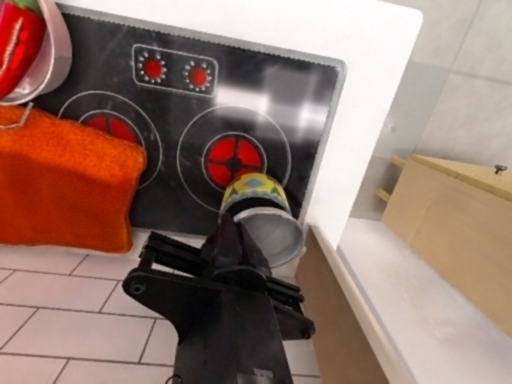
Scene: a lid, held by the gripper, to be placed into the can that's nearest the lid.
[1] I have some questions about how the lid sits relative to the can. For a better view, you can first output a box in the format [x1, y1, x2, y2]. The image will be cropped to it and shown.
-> [160, 160, 320, 320]
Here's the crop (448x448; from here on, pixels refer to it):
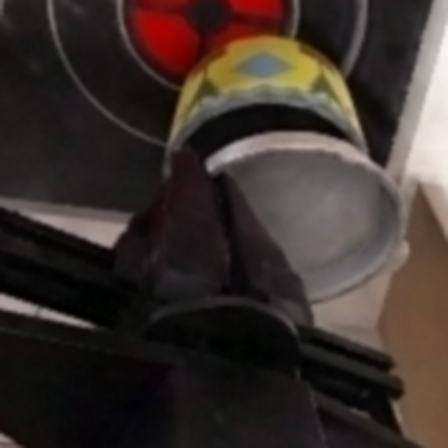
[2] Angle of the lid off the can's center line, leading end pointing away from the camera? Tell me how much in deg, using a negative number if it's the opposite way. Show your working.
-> If it were straight, the lid would be seen about 34° from end-on
It's seen about 47° from end-on
Its tail end leans 47 - 34 = 13° away from the camera, so its leading end points toward the camera
Answer: -13
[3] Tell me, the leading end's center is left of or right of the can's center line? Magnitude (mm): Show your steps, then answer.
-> Leading end at (285, 209), can at (267, 195)
Gap along the axis ≈ 6.6 mm
Pushed straight in, it lands at (283, 196)
Its miss has a component of 16.0 px right
Scale that way ≈ 3.44 px/mm
Offset = 16.0 / 3.44 = 4.7 mm
Answer: right, 4.7 mm
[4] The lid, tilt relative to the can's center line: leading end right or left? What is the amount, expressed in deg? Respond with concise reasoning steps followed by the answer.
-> Leading end at (285, 209)
10 mm back along its center line: (287, 237)
If it were straight, that would be at (286, 230)
The difference has a component of 0.7 px right
At about 3.73 px/mm, that's 0.7 / 3.73 = 0.2 mm
Its tail end leans asin(0.2 / 10) = 1° that way, so its leading end points left
Answer: left, 1°
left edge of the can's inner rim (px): (166, 201)
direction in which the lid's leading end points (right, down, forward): [-0.05, -0.59, 0.80]
